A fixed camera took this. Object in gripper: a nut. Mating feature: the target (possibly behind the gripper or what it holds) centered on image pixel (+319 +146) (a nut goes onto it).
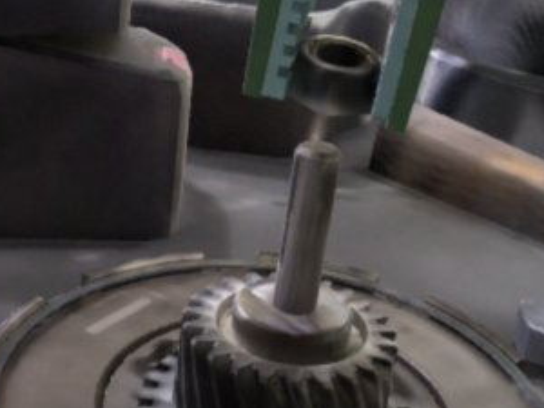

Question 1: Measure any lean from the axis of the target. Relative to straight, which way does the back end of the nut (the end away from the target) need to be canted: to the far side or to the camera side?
Far side

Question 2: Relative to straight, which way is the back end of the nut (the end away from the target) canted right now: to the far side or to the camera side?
Camera side

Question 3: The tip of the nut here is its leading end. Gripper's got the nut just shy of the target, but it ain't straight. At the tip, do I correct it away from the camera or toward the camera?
Toward

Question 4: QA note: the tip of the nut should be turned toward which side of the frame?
Right

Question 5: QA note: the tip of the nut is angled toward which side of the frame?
Left
